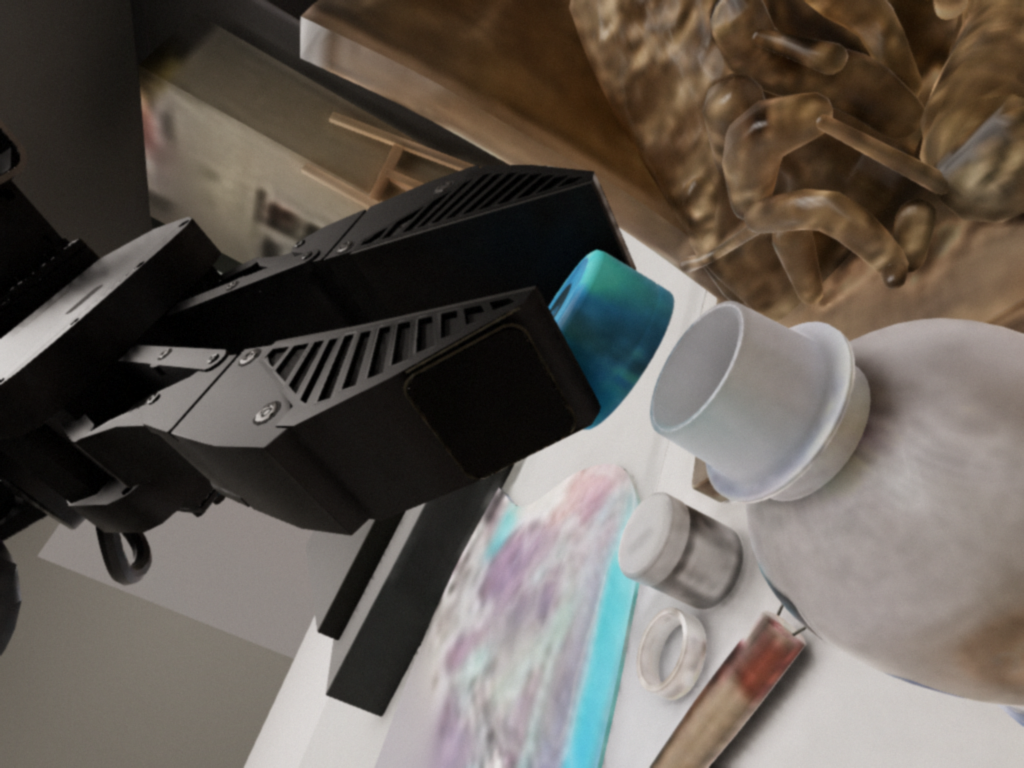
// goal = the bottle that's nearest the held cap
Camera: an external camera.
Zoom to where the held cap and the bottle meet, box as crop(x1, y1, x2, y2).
crop(540, 180, 850, 490)
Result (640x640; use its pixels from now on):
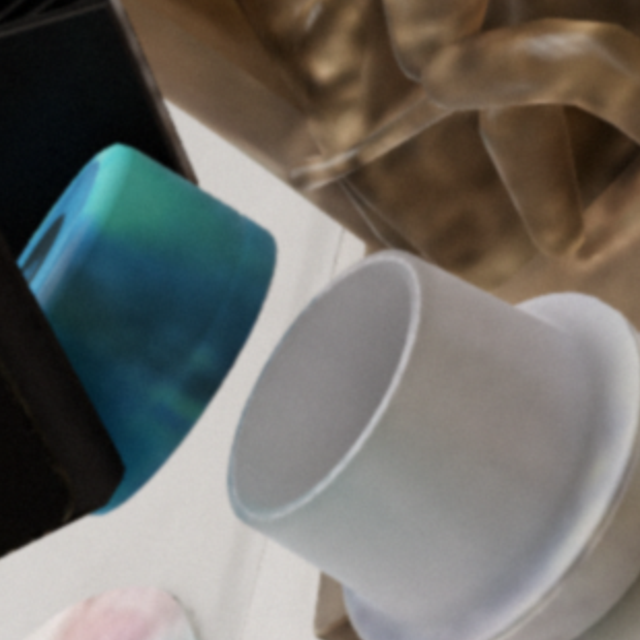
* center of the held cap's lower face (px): [177, 375]
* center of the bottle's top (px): [318, 387]
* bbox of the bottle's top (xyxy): [226, 248, 426, 528]
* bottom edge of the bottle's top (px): [238, 522]
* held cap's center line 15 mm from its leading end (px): [41, 290]
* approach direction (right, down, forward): [0.87, 0.45, 0.20]
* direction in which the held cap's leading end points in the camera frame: [0.85, 0.52, 0.11]
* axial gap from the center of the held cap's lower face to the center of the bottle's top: 4 mm
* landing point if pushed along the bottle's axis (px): [215, 395]
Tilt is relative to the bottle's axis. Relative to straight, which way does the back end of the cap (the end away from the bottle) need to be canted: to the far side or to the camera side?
Camera side
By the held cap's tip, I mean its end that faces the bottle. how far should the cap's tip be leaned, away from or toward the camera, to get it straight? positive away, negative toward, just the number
+5°
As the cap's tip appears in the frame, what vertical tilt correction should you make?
Tip tilted up
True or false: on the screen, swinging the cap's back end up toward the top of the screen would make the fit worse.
True
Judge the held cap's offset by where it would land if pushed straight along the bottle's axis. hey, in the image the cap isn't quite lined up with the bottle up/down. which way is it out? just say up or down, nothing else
down
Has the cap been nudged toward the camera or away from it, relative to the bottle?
Away from it
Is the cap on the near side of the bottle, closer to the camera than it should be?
No
